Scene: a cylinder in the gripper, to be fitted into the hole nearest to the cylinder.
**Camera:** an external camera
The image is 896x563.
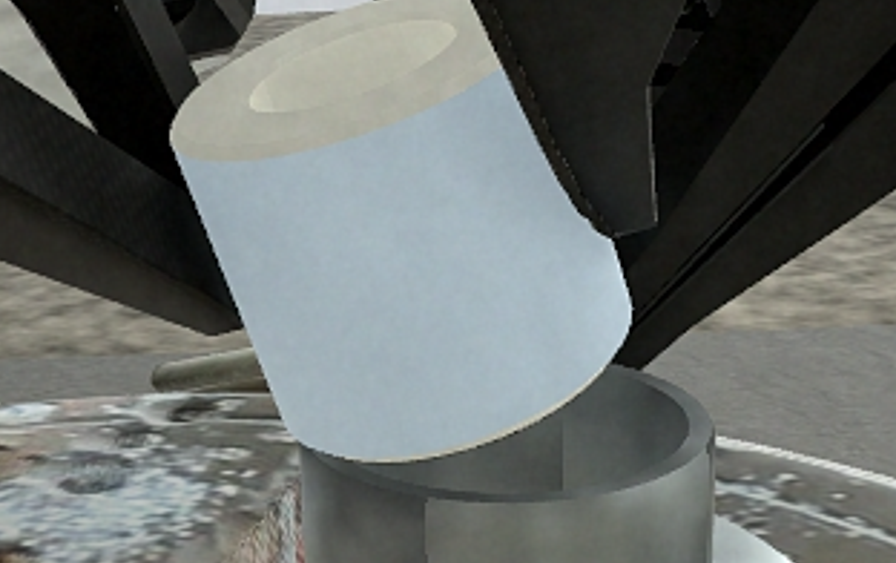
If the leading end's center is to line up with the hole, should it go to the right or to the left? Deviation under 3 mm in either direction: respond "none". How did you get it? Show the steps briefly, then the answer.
Leading end at [458, 367], hole at [505, 420]
Gap along the axis ≈ 6.0 mm
Pushed straight in, it lands at [459, 427]
Its miss has a component of 45.9 px to the left
Scale that way ≈ 10.43 px/mm
Offset = 45.9 / 10.43 = 4.4 mm
Answer: Right
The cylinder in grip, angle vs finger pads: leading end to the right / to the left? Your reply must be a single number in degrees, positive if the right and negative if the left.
0
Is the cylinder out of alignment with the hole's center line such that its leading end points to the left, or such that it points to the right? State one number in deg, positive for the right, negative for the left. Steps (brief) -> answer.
Leading end at [458, 367]
30 mm back along its center line: [357, 81]
If it were straight, that would be at [453, 53]
The difference has a component of 95.1 px to the left
At about 11.22 px/mm, that's 95.1 / 11.22 = 8.5 mm
Its back end leans asin(8.5 / 30) = 16° that way, so its leading end points to the right
Answer: 16
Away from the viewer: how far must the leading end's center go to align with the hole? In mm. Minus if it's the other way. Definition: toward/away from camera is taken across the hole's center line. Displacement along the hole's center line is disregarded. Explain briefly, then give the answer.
Leading end at [458, 367], hole at [505, 420]
Gap along the axis ≈ 6.0 mm
Pushed straight in, it lands at [459, 427]
Its miss has a component of 6.1 px toward the viewer
Scale that way ≈ 3.82 px/mm
Offset = 6.1 / 3.82 = 1.6 mm
Answer: 1.6
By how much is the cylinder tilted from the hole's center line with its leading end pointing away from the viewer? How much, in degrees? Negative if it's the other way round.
8
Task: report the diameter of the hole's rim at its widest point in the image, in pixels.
364 px
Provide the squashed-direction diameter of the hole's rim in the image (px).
133 px
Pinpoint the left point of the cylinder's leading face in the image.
[288, 413]
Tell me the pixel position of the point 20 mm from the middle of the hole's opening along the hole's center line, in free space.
[503, 220]
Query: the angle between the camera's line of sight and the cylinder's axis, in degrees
63°
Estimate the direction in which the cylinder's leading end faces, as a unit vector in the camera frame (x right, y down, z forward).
[0.33, 0.86, 0.40]
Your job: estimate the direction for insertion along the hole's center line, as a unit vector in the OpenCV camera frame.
[0.04, 0.95, 0.31]
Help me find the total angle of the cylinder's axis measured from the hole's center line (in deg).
18°
